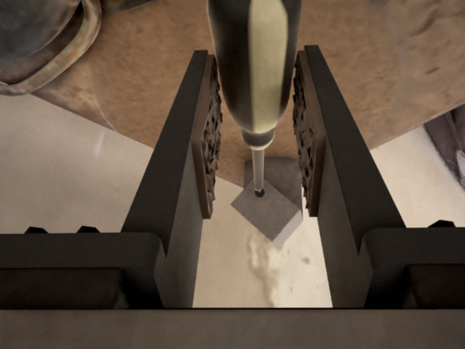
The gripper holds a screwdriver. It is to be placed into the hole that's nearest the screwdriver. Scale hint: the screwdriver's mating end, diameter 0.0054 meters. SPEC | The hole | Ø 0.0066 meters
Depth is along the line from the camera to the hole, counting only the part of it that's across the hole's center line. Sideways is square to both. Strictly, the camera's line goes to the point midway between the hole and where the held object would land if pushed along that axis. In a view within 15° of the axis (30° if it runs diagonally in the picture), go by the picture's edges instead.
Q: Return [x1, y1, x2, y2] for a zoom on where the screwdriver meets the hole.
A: [220, 130, 320, 230]
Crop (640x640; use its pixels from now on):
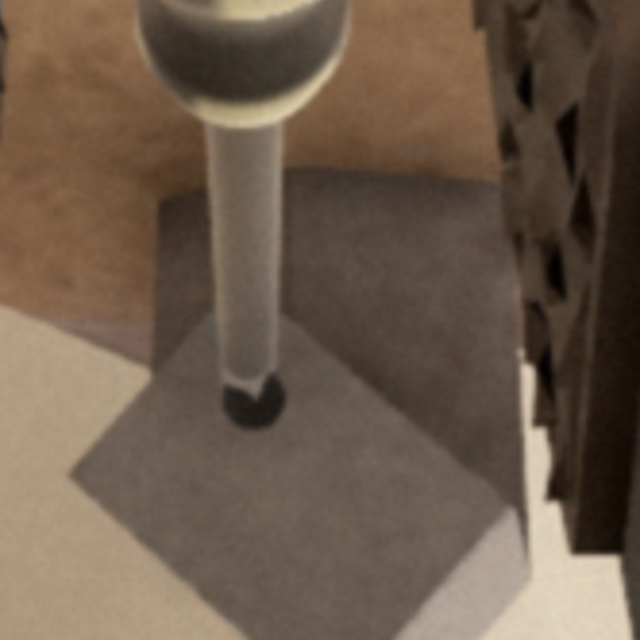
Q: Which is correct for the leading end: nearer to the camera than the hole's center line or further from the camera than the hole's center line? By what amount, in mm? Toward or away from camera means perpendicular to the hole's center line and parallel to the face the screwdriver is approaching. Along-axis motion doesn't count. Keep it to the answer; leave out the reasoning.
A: 0.5 mm nearer
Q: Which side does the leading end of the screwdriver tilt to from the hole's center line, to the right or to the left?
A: left
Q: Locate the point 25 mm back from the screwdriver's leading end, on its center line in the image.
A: (248, 321)
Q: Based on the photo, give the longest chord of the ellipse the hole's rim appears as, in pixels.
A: 65
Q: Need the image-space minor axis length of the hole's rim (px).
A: 61
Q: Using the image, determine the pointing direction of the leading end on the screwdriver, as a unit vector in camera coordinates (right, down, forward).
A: [0.07, 0.27, 0.96]
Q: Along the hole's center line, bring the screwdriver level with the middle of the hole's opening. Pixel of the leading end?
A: (258, 402)
